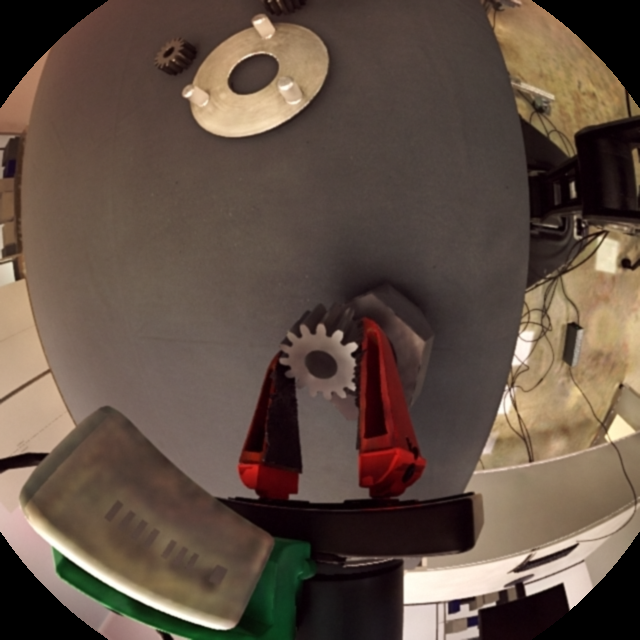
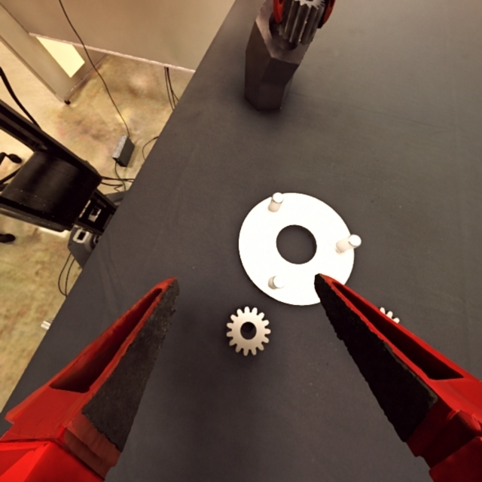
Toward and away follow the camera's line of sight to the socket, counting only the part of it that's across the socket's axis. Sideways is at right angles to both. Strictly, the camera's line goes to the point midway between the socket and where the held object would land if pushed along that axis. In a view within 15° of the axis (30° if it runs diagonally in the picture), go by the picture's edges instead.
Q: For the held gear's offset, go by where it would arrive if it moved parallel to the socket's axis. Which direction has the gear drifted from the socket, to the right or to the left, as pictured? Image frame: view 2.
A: It has drifted to the right.

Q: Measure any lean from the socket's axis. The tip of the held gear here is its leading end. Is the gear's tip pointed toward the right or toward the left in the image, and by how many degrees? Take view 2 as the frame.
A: Toward the right, 16°

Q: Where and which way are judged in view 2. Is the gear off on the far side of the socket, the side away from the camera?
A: No

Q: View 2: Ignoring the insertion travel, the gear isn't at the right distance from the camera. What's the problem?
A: It's too close to the camera.

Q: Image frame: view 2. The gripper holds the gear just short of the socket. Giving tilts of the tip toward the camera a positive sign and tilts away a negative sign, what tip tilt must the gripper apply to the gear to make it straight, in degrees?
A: -19°
